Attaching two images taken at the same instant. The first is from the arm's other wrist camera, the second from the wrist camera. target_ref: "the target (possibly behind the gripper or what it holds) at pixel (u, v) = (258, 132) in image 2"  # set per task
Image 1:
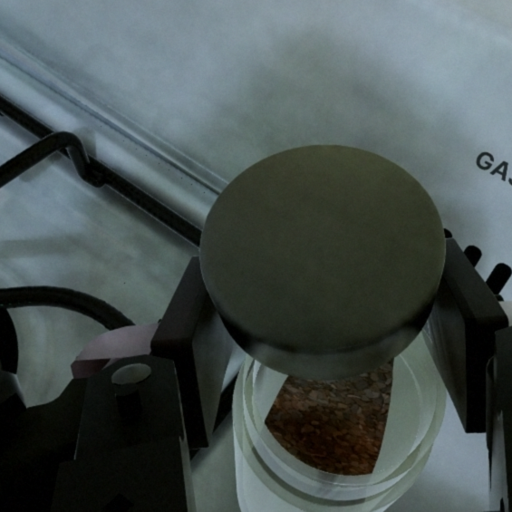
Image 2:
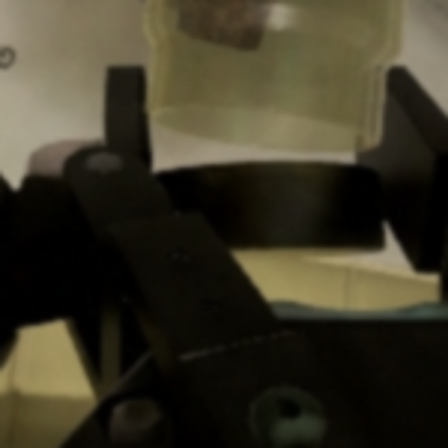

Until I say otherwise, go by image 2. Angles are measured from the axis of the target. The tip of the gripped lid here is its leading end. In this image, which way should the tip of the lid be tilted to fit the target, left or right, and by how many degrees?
Right, 10 degrees

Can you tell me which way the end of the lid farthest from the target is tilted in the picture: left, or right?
Right

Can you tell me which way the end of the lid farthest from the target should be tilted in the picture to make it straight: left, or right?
Left

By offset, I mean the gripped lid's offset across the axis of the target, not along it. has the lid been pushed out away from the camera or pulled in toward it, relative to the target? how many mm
pushed out away from the camera, 19.2 mm
